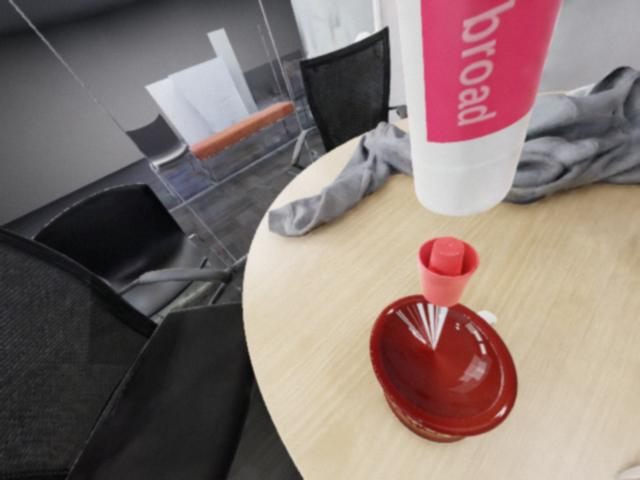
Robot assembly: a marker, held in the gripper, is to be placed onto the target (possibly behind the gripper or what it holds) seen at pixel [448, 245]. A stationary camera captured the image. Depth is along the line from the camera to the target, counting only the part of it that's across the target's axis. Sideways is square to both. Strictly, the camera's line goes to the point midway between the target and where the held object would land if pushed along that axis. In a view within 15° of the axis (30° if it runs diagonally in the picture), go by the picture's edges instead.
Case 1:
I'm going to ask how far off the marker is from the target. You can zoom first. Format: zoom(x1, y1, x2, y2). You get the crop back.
zoom(270, 0, 640, 370)
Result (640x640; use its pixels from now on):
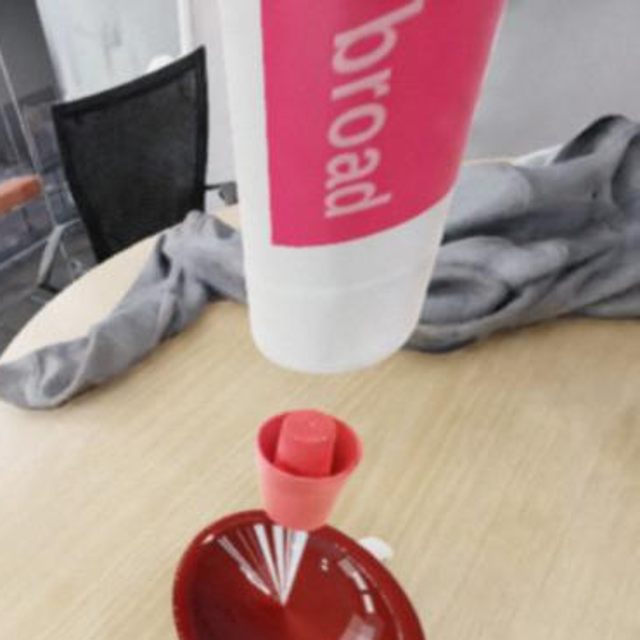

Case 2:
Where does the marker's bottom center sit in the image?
(326, 325)

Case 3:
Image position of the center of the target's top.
(309, 424)

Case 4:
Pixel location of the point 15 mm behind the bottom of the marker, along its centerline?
(334, 216)

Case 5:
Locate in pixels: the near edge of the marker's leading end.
(318, 376)

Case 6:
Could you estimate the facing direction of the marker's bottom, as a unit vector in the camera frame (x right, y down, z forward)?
[0.40, 0.60, 0.70]

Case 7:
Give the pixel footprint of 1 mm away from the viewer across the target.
3.8

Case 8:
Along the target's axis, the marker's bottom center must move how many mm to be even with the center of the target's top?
27 mm

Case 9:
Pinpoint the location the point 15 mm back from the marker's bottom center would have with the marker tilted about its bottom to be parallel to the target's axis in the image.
(347, 206)

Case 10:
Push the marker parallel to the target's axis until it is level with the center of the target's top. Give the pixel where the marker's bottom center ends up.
(304, 451)

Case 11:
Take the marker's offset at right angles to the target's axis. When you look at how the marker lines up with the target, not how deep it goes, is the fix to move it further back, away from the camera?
Yes

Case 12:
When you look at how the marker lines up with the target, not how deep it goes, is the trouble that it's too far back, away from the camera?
No

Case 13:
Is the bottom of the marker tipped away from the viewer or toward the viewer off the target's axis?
away

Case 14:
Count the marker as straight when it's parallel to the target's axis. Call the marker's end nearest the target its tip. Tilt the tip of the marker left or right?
Left

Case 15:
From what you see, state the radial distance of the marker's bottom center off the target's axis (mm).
7
